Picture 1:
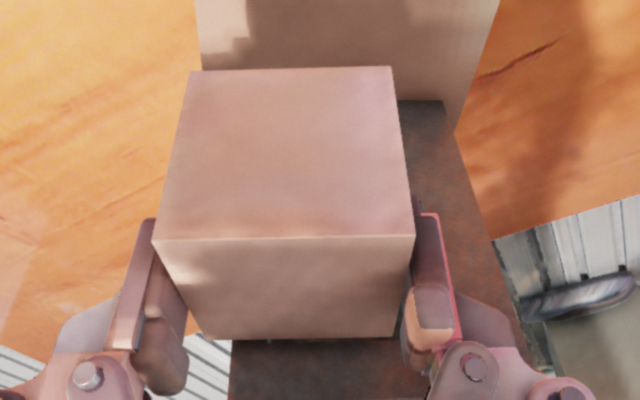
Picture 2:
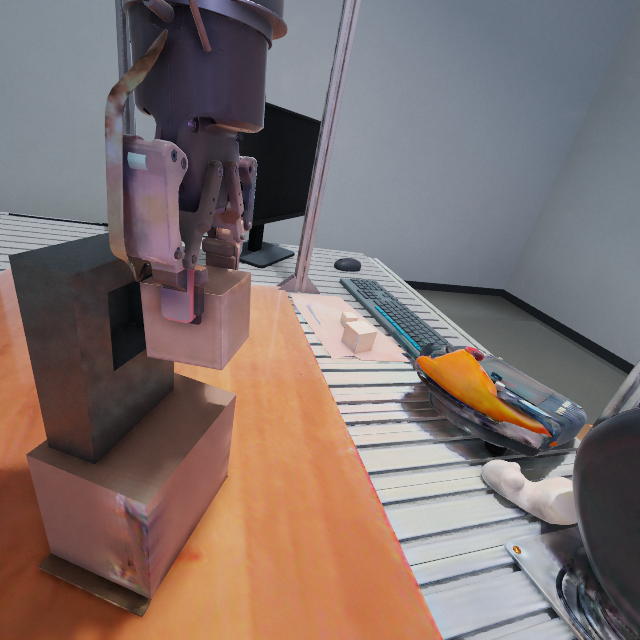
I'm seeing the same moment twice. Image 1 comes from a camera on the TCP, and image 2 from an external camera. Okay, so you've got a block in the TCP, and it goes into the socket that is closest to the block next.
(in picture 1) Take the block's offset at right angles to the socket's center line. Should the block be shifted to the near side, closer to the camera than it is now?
No
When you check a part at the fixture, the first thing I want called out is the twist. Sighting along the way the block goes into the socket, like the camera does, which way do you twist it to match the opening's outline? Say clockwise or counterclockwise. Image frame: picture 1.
counterclockwise
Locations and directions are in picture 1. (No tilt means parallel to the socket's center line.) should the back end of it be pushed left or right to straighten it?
right
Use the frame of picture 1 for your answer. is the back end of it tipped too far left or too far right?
left
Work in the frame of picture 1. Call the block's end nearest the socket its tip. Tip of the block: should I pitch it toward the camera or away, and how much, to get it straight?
Toward, 5.8°
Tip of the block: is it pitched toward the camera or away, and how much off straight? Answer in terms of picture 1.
Away, 5.8°
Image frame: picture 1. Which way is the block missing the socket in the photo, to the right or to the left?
It's missing it to the left.
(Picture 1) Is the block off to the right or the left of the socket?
It's off to the left.
